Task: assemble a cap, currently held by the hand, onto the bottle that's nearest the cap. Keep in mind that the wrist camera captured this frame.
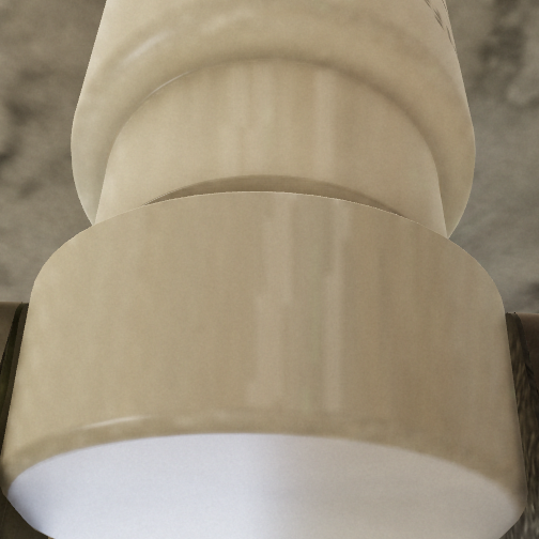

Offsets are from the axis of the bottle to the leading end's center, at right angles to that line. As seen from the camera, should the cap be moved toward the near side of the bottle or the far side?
far
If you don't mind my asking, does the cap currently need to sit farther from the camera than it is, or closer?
farther
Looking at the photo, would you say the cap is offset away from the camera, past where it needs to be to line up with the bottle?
No
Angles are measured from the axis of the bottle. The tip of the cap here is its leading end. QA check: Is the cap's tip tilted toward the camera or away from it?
The tip is tilted 10° toward the camera.
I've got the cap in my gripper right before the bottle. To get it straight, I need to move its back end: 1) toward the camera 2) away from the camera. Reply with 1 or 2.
1
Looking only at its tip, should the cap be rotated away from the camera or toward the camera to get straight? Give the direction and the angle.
Away from the camera, 10°
